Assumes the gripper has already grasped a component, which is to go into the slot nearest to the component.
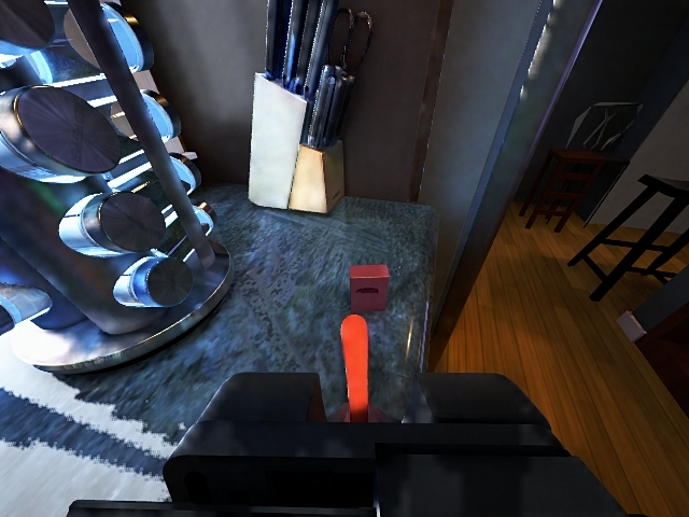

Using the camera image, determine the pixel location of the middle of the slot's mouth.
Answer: [367, 290]
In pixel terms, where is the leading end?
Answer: [353, 316]
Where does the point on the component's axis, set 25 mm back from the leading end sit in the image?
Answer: [355, 341]
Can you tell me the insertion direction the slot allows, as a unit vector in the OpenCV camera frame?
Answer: [-0.02, -0.61, 0.79]
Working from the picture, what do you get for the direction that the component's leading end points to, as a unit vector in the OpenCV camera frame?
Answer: [-0.02, -0.62, 0.79]
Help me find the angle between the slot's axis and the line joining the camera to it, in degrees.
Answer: 46
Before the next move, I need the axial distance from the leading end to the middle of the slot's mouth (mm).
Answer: 33.6
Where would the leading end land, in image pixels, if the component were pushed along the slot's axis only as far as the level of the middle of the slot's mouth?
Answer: [352, 288]
